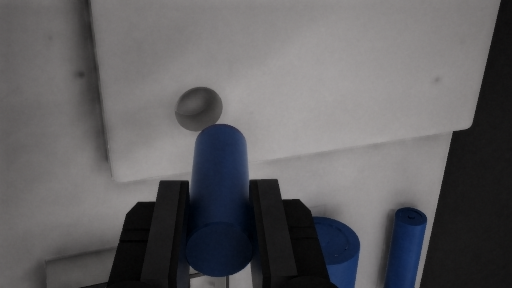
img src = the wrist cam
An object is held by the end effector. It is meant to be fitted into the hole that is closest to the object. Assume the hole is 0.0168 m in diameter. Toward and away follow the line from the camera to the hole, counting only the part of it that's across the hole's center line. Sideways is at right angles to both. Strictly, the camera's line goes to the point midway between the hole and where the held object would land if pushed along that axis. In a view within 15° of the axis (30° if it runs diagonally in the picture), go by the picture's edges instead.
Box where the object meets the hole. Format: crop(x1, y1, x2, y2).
crop(100, 40, 330, 270)
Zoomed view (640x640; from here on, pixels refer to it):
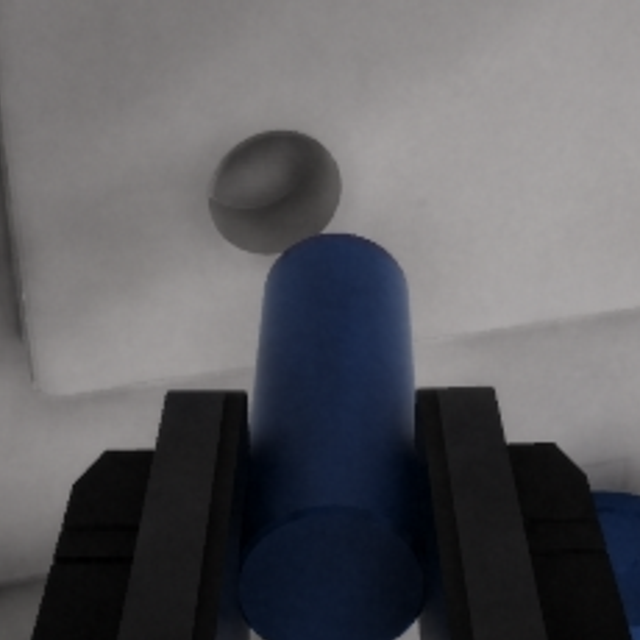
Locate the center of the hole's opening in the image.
(275, 194)
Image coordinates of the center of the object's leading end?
(336, 295)
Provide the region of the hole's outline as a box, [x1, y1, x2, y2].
[208, 131, 340, 254]
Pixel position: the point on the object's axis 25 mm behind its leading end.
(337, 418)
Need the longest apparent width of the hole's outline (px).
135
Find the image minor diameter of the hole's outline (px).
119
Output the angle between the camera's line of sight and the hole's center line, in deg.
28
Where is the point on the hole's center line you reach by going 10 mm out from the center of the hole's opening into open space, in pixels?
(295, 228)
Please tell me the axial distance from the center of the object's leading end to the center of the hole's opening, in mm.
26.8
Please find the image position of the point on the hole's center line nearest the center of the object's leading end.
(332, 294)
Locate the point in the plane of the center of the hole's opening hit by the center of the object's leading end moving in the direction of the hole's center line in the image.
(278, 195)
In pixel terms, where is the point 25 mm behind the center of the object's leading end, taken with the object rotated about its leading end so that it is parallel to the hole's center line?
(405, 415)
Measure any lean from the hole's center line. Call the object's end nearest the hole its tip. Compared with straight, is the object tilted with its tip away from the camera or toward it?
It's tilted with its tip away from the camera.
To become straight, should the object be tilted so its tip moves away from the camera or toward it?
It should be tilted so its tip moves toward the camera.
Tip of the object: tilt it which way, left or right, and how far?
13° to the left
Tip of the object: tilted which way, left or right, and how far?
13° to the right
